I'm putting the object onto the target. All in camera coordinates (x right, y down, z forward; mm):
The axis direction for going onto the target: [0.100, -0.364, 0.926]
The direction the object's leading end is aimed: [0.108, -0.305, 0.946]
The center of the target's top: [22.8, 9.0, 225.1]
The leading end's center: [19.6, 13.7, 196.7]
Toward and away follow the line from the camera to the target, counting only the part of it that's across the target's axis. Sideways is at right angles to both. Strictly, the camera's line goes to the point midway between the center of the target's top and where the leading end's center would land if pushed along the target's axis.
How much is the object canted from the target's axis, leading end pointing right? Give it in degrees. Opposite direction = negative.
0
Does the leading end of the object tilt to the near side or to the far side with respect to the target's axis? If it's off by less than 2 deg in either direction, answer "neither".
Far side
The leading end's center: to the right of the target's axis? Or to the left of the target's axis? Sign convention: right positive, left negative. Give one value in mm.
-0.3
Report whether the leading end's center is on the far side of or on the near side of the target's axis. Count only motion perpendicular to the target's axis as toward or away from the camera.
Near side
